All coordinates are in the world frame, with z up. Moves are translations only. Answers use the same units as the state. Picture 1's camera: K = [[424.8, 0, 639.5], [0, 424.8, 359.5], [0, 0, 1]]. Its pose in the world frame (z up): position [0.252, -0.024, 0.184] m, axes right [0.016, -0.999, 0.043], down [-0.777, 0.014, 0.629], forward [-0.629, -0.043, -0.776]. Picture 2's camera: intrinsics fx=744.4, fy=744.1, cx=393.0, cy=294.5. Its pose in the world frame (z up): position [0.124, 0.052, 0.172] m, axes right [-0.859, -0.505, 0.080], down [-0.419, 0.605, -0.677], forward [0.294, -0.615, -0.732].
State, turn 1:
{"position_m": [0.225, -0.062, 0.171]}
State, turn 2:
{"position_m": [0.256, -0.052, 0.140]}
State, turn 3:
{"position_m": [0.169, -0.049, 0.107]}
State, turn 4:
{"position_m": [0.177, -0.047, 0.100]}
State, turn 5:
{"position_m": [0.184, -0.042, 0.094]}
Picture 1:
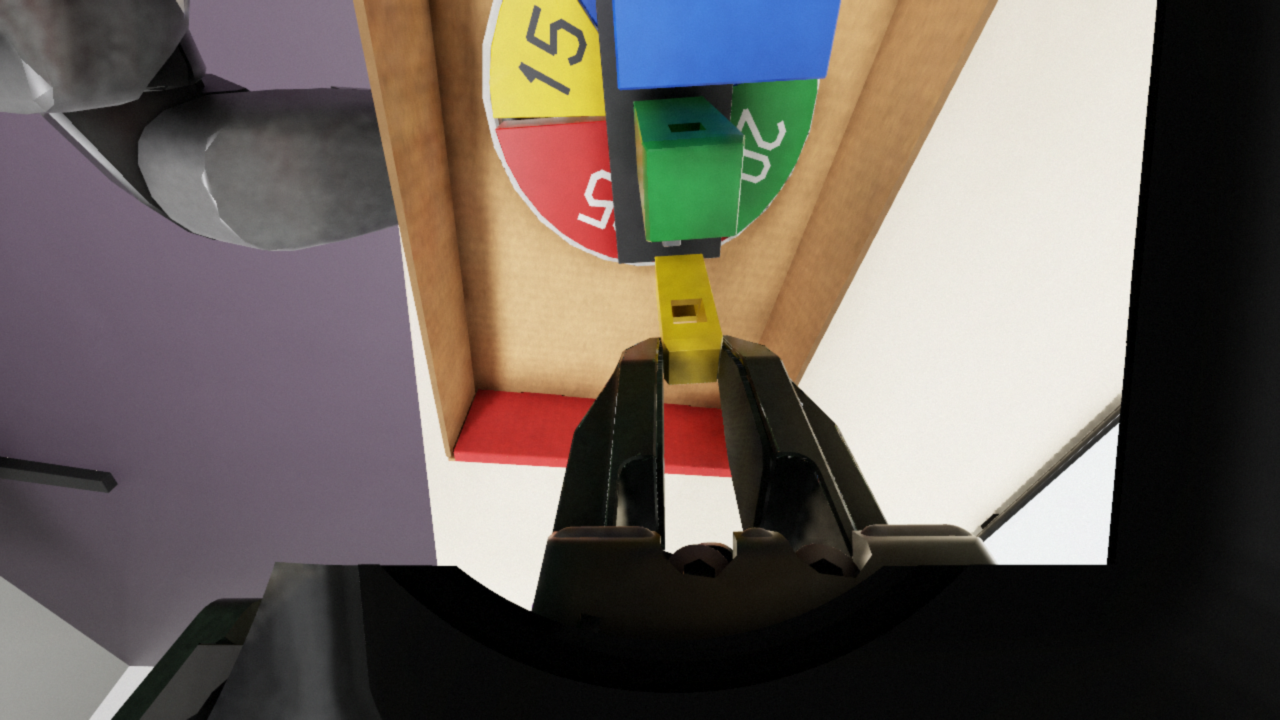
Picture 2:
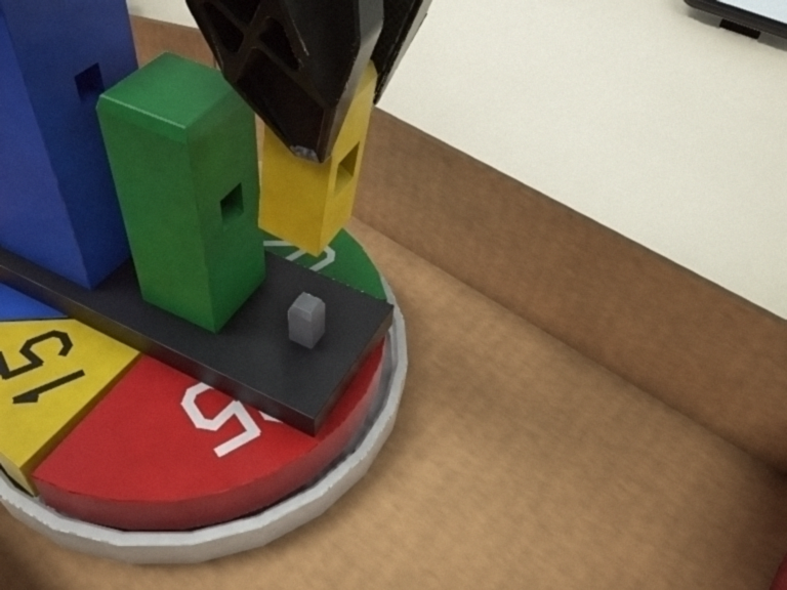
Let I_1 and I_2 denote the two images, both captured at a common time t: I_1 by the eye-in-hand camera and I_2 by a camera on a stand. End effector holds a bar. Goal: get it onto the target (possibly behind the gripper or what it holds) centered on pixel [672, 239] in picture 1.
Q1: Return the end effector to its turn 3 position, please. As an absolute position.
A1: [0.169, -0.049, 0.107]
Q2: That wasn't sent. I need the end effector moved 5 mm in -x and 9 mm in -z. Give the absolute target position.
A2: [0.179, -0.042, 0.085]
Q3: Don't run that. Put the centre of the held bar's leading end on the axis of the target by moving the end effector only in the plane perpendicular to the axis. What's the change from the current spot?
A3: [0.000, -0.001, 0.000]
